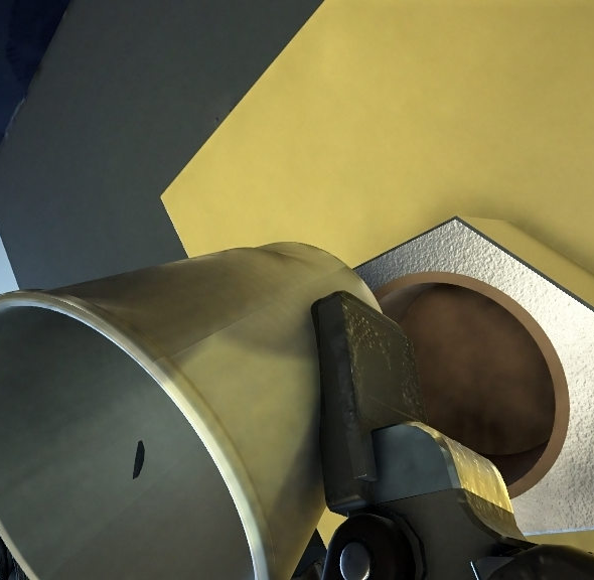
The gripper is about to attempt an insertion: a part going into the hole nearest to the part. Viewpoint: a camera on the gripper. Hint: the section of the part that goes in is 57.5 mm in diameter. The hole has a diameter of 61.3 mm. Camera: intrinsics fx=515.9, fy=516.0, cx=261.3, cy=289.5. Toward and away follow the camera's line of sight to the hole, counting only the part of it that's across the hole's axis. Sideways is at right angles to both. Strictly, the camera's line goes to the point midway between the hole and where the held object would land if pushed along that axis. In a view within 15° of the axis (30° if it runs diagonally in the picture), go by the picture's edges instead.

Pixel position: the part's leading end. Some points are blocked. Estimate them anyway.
[301, 332]
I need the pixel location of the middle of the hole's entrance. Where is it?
[437, 388]
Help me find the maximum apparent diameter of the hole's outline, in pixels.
228
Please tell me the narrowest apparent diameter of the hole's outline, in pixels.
192
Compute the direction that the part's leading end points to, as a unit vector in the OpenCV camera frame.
[0.52, -0.29, 0.81]
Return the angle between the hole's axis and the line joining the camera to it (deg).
26
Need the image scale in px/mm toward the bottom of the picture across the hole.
3.6
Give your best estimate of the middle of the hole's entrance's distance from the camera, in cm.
16.0 cm
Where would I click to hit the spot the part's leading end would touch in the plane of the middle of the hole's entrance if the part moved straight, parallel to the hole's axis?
[367, 316]
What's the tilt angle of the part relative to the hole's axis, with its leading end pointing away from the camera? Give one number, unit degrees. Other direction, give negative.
1
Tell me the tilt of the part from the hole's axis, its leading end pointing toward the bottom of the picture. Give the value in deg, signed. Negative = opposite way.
-14
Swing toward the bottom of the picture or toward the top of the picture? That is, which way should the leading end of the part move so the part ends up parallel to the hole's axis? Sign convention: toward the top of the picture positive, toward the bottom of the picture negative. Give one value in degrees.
-14
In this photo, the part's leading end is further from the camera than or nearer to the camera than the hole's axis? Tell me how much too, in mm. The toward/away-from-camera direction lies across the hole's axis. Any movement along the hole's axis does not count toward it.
11.9 mm further
